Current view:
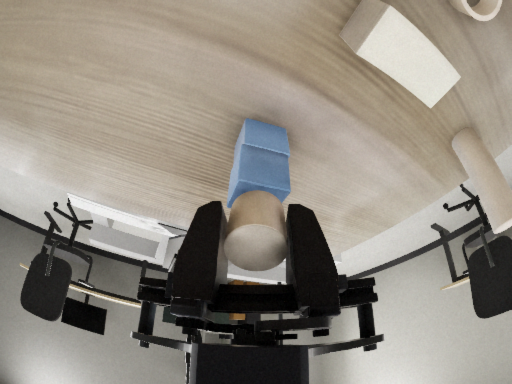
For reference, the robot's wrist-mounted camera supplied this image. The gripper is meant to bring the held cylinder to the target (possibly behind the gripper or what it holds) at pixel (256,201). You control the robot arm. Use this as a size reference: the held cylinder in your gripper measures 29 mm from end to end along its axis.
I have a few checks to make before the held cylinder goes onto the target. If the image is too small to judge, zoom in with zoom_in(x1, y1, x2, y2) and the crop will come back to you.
zoom_in(160, 170, 310, 320)
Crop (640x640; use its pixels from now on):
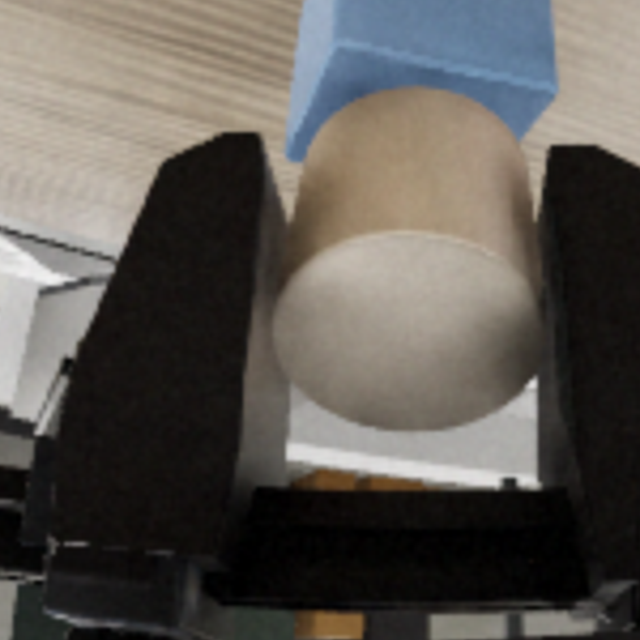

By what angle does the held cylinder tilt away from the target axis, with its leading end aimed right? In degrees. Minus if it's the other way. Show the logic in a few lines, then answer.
Leading end at x=415, y=183
20 mm back along its center line: x=411, y=286
If it were straight, that would be at x=414, y=332
The difference has a component of 3.4 px left
At about 8.83 px/mm, that's 3.4 / 8.83 = 0.4 mm
Its tail end leans asin(0.4 / 20) = 1° that way, so its leading end points right
Answer: +1

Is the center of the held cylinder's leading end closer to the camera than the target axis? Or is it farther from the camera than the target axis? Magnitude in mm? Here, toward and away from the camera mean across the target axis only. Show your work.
Leading end at x=415, y=183, target at x=413, y=132
Gap along the axis ≈ 7.6 mm
Pushed straight on, it lands at x=416, y=133
Its miss has a component of 0.3 px farther from the camera
Scale that way ≈ 4.07 px/mm
Offset = 0.3 / 4.07 = 0.1 mm
Answer: 0.1 mm farther

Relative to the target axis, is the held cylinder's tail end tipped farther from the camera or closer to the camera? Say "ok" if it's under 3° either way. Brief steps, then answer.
If it were straight, the held cylinder would be seen about 61° from end-on
It's seen about 34° from end-on
Its tail end leans 61 - 34 = 27° closer to the camera, so its leading end points farther from the camera
Answer: Closer

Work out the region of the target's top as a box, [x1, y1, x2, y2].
[280, 47, 563, 199]

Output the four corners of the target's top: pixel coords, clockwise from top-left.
x=332, y=47, x=563, y=95, x=477, y=199, x=280, y=165

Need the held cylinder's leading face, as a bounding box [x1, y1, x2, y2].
[302, 84, 528, 270]

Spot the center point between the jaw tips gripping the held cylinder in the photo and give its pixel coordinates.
x=412, y=178

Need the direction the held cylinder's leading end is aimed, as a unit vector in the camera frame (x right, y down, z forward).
[0.03, -0.49, 0.87]
